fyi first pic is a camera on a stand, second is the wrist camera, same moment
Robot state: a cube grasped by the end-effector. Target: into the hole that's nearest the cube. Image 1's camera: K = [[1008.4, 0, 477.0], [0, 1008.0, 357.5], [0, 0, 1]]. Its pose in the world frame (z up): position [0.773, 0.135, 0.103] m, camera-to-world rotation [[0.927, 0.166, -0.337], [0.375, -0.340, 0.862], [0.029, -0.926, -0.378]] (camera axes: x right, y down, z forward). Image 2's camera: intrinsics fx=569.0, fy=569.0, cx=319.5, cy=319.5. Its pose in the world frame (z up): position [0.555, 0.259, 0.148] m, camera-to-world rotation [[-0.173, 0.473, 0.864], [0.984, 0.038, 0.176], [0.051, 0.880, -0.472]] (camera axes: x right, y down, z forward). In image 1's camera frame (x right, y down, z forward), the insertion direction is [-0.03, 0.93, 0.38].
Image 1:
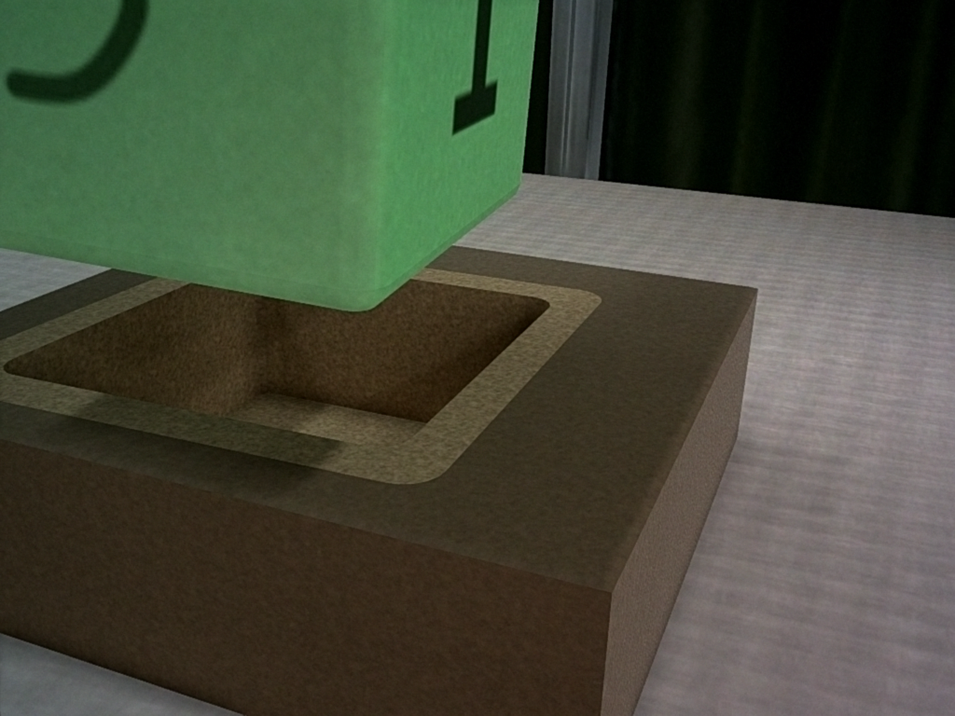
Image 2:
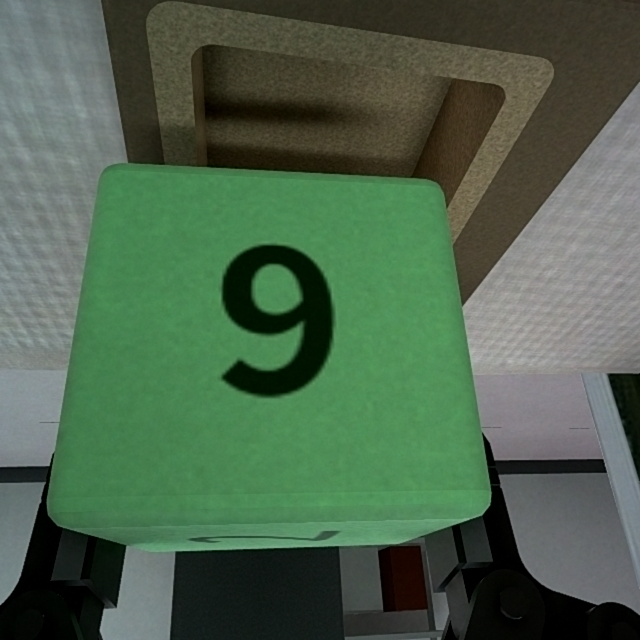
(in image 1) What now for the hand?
Swing the cube's rear end 3° to the left, pivoting on its leading end. Roll it 4° clockwise, as seen from its rear end. Move the cube 0.0072 m to the right and 0.0151 m away from the viewer. Then slide it straight in.

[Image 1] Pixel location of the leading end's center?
(257,215)

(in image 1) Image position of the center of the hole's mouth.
(303,331)

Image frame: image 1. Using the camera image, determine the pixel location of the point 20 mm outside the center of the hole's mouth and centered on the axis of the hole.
(300,228)

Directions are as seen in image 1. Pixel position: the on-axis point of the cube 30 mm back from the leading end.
(255,26)

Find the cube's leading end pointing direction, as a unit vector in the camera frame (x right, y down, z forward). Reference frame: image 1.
[-0.08, 0.91, 0.40]

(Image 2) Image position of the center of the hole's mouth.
(332,176)

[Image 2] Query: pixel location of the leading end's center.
(276,252)

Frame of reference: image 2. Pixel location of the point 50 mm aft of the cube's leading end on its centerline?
(276,440)

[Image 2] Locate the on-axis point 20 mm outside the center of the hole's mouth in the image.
(337,232)

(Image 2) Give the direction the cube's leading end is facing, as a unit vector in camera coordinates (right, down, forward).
[-0.04, -0.91, 0.42]

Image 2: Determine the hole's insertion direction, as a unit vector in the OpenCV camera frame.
[-0.05, -0.88, 0.47]

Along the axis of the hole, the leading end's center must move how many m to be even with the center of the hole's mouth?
0.0264 m

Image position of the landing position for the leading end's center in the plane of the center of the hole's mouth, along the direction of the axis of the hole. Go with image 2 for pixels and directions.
(274,176)

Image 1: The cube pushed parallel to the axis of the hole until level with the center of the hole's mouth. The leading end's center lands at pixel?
(265,363)
